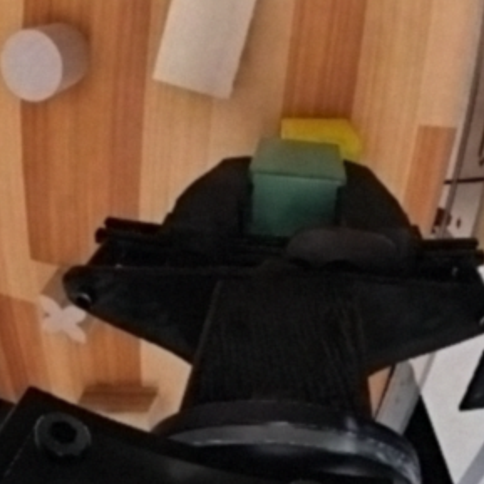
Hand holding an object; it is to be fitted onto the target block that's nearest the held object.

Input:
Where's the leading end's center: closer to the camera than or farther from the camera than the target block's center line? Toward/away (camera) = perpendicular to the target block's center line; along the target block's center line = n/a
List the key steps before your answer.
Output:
Leading end at (295, 176), target block at (321, 176)
Gap along the axis ≈ 10.2 mm
Pushed straight on, it lands at (293, 165)
Its miss has a component of 16.8 px closer to the camera
Scale that way ≈ 2.47 px/mm
Offset = 16.8 / 2.47 = 6.8 mm
Final answer: Closer

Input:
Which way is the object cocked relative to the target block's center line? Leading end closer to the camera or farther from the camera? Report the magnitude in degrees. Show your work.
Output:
If it were straight, the object would be seen about 23° from end-on
It's seen about 24° from end-on
Its tail end leans 24 - 23 = 1° farther from the camera, so its leading end points closer to the camera
Final answer: 1 degree closer

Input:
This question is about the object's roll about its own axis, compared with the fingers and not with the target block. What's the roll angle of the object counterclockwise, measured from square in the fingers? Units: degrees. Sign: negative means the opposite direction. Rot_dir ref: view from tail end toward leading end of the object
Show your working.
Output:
Across its leading end, its midline runs from (255, 172) to (335, 180)
Square in the fingers, that would run from (255, 173) to (335, 178)
So it's rolled about 3° clockwise
Final answer: -3

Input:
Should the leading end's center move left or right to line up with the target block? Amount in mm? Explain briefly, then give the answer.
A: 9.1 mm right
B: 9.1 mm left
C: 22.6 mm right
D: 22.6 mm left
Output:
Leading end at (295, 176), target block at (321, 176)
Gap along the axis ≈ 10.2 mm
Pushed straight on, it lands at (293, 165)
Its miss has a component of 24.6 px left
Scale that way ≈ 2.71 px/mm
Offset = 24.6 / 2.71 = 9.1 mm
Final answer: A

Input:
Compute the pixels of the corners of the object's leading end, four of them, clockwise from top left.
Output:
(258, 134), (340, 142), (330, 214), (252, 207)

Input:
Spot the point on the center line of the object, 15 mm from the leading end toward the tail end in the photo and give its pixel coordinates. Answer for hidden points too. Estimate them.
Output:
(294, 195)

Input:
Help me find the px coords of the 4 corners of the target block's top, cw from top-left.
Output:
(283, 140), (362, 140), (356, 209), (281, 210)

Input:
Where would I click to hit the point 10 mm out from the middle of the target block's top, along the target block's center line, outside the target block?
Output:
(324, 187)

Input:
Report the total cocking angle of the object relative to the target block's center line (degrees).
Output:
5
